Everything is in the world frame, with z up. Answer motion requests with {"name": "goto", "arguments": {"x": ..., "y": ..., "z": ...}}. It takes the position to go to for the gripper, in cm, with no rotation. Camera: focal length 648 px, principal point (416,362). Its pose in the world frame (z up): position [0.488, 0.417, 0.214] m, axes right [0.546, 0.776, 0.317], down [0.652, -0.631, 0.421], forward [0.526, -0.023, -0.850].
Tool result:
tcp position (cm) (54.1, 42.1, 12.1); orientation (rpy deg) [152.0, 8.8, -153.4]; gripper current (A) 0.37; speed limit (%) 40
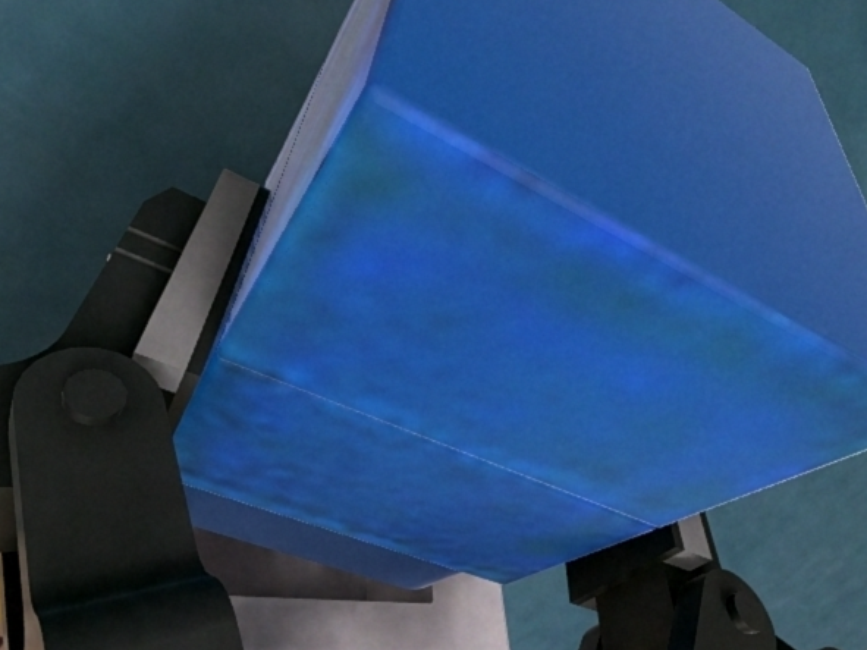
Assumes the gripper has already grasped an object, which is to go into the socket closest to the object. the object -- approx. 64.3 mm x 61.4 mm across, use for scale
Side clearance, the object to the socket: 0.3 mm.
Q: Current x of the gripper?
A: 54.1
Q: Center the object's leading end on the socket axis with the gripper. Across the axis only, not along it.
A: {"name": "goto", "arguments": {"x": 54.1, "y": 42.0, "z": 12.2}}
